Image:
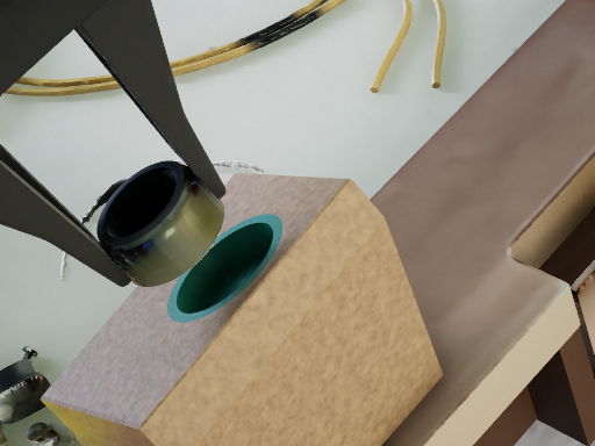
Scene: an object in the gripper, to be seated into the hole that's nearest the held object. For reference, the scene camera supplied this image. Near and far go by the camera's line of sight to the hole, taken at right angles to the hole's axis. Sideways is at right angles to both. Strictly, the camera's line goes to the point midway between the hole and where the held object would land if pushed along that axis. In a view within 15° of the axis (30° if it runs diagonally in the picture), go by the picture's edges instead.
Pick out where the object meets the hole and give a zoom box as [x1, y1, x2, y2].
[100, 140, 370, 410]
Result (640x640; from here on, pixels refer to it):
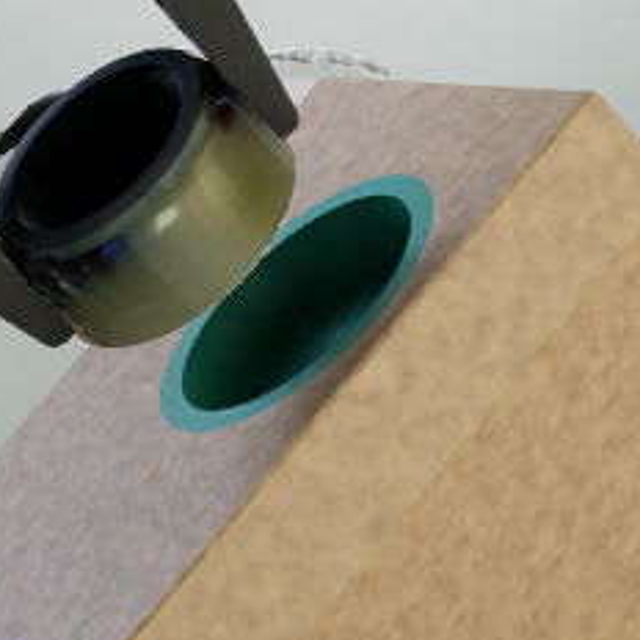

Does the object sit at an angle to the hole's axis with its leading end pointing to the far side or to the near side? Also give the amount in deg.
far side, 9°

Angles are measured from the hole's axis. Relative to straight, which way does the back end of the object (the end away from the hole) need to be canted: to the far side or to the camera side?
Far side

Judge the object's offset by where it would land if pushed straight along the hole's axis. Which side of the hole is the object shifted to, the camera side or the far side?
The camera side, 7.9 mm.

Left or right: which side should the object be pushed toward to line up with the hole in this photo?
right

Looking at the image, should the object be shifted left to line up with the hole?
No

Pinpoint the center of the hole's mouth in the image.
(295, 301)

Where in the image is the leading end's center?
(183, 239)

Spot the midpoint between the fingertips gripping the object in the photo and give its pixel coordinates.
(170, 225)

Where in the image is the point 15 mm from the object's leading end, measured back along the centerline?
(110, 161)

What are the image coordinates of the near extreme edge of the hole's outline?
(335, 343)

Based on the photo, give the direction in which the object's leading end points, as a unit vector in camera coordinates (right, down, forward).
[0.56, 0.63, 0.54]

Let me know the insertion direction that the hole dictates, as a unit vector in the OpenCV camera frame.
[0.61, 0.69, 0.39]

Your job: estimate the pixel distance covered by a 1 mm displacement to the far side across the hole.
3.1

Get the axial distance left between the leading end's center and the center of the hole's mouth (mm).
19.5 mm

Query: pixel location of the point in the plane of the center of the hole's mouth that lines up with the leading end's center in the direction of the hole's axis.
(283, 346)
